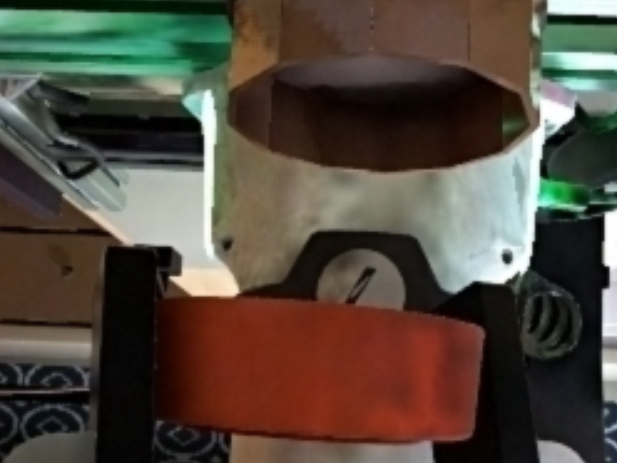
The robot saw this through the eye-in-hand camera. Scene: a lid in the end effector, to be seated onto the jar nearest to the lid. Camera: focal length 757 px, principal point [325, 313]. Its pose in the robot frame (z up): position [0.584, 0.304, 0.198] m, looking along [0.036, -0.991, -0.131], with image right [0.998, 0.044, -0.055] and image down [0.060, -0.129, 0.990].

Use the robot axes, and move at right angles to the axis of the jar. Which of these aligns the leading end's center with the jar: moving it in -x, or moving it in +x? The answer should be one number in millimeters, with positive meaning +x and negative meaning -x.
9.2
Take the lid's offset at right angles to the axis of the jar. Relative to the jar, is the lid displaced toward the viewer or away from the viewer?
Away from the viewer
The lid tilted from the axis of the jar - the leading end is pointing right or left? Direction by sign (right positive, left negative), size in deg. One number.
1
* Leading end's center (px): [309, 320]
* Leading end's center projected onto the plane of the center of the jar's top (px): [320, 138]
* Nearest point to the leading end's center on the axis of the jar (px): [370, 318]
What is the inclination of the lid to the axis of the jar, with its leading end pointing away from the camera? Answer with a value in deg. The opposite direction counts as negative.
-2
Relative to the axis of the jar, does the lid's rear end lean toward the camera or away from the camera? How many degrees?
2° away
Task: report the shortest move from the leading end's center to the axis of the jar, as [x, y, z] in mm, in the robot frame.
[9.2, 7.6, 0.0]
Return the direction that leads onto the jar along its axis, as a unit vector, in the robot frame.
[0.00, 0.00, -1.00]
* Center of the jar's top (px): [379, 124]
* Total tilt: 2°
